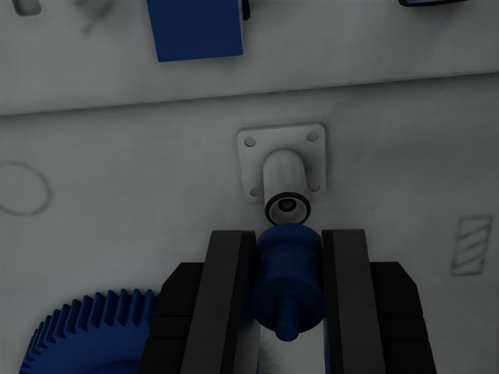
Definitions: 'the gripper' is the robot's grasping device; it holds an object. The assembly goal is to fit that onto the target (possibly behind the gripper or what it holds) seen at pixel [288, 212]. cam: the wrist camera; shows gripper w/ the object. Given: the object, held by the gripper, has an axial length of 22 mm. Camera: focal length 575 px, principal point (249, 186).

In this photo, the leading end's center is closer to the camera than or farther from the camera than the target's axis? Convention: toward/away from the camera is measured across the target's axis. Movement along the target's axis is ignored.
farther
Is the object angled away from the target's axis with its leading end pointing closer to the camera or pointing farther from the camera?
farther
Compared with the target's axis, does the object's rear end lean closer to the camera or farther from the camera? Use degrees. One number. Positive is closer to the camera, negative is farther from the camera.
+10
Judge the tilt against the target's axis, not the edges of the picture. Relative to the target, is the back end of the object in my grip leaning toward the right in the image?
No
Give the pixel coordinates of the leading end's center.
(290, 254)
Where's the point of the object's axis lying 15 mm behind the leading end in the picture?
(288, 306)
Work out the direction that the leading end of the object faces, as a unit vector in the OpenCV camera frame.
[0.09, -0.44, 0.89]
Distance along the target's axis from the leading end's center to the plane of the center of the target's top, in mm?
5.1 mm
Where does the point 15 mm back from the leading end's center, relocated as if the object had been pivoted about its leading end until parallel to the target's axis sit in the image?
(296, 318)
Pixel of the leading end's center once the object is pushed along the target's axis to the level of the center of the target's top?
(288, 236)
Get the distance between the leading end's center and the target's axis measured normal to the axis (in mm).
5.7
